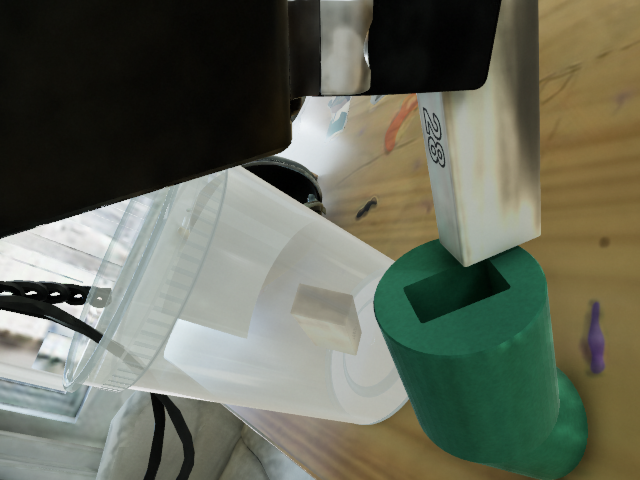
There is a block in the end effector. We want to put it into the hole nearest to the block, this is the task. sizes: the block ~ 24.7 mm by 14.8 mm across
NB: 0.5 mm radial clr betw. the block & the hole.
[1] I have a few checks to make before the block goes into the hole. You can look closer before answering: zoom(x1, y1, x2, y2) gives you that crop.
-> zoom(290, 10, 620, 340)
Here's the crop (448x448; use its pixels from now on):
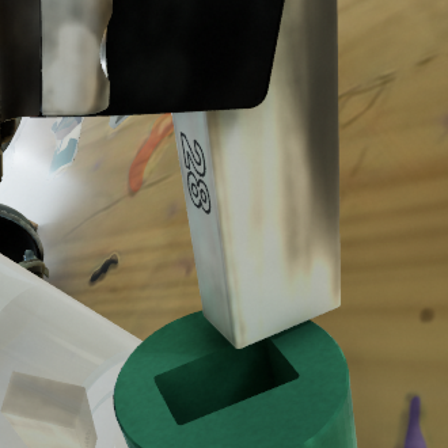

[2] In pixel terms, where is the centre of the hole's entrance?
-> (222, 377)

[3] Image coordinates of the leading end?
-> (270, 312)

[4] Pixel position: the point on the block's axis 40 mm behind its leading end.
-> (255, 138)

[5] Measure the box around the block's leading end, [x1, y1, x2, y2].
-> [202, 276, 342, 351]

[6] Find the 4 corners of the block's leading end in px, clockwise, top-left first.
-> (202, 316), (299, 276), (342, 307), (237, 351)

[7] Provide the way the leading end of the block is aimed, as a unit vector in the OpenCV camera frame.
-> [0.26, 0.79, 0.55]

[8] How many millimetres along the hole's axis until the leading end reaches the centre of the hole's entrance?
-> 1.3 mm

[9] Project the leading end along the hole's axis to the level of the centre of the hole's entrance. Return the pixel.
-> (271, 316)

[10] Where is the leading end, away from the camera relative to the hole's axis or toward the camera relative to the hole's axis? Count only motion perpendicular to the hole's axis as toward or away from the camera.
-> Away

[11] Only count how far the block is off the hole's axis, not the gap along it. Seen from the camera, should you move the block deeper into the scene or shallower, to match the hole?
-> Shallower

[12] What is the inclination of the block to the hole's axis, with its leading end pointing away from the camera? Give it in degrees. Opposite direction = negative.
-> -2

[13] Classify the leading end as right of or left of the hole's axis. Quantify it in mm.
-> Right, 12.1 mm

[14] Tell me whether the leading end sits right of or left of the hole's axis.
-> Right

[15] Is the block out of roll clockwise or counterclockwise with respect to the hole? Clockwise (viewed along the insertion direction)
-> Counterclockwise

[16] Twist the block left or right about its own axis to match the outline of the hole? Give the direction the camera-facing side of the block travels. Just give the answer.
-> Left

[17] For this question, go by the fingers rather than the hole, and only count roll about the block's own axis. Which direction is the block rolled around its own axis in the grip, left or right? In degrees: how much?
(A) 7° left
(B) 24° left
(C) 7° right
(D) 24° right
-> C

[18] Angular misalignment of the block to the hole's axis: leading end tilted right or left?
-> Left

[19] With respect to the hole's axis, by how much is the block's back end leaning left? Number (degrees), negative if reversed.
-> -5

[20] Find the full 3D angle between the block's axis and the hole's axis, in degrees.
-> 5°

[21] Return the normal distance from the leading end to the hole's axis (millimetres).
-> 19.8 mm
